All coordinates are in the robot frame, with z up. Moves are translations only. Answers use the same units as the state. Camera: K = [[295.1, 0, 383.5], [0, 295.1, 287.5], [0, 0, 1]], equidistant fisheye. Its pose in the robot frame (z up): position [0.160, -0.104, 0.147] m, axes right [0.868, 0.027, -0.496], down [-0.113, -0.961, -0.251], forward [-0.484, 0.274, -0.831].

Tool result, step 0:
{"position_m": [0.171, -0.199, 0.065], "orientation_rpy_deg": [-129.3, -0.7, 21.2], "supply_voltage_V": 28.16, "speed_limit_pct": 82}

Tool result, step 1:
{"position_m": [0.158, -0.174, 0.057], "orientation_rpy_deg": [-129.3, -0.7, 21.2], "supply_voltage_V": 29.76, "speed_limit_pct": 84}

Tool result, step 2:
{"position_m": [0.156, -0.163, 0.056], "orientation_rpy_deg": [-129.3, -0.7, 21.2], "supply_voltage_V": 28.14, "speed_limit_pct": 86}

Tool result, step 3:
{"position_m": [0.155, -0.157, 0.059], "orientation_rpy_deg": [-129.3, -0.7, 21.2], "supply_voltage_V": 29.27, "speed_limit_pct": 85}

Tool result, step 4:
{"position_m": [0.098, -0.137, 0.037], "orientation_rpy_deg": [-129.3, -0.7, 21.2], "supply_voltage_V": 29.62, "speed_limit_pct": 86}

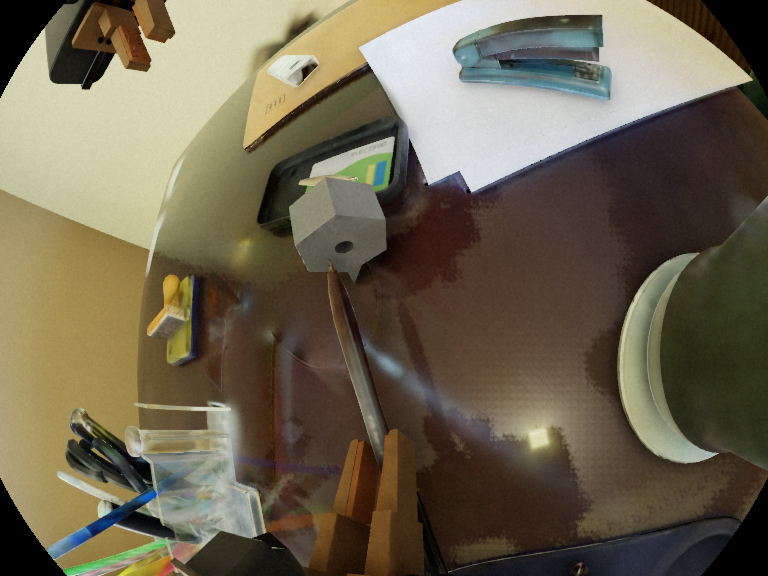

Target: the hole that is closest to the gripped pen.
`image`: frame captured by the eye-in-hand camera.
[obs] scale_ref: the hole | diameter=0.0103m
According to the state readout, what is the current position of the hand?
[0.098, -0.137, 0.037]
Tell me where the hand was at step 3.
[0.155, -0.157, 0.059]
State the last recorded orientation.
[-129.3, -0.7, 21.2]
